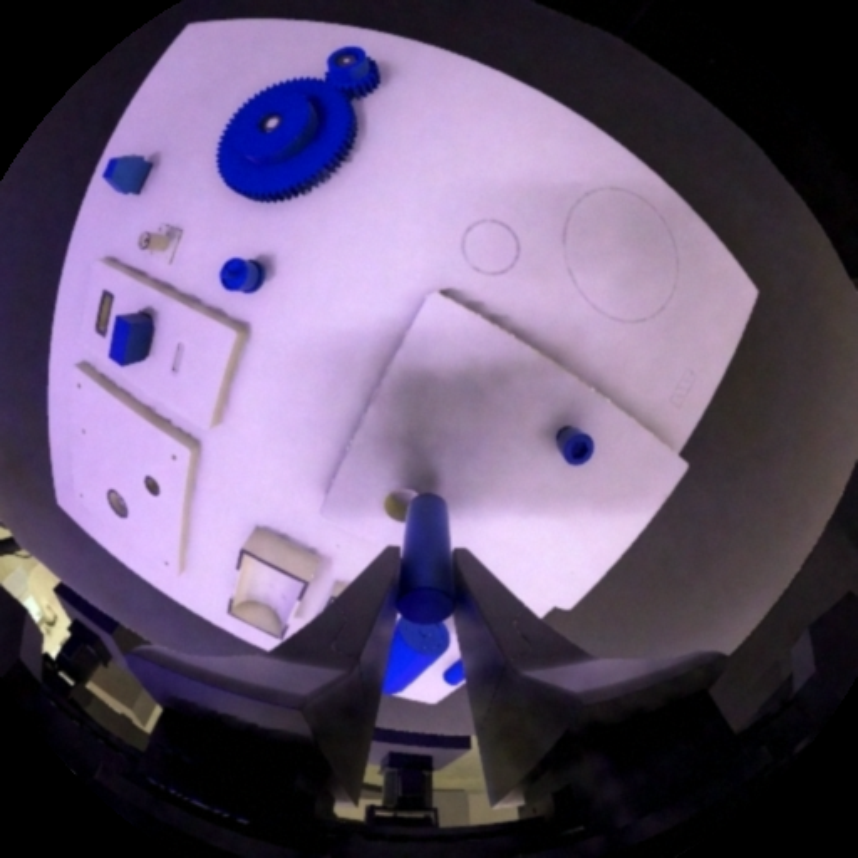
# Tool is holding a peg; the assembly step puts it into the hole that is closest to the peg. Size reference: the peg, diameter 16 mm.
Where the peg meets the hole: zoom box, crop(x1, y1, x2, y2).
crop(310, 420, 550, 660)
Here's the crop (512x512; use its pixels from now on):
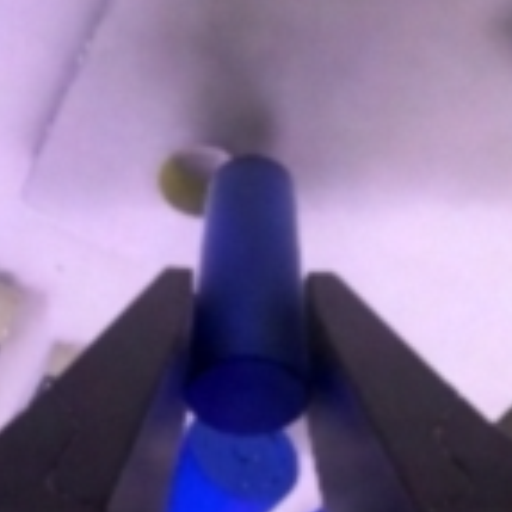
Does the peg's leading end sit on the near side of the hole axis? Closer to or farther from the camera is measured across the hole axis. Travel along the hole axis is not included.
yes
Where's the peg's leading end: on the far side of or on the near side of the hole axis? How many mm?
near side, 5.6 mm
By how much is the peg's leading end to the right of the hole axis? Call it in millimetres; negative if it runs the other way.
+9.7
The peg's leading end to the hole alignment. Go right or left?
left
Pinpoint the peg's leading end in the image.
[252, 191]
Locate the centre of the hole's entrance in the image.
[200, 182]
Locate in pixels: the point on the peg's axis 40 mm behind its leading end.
[248, 347]
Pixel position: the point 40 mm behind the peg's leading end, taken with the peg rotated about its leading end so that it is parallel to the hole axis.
[251, 348]
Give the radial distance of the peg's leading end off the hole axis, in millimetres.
11.2 mm
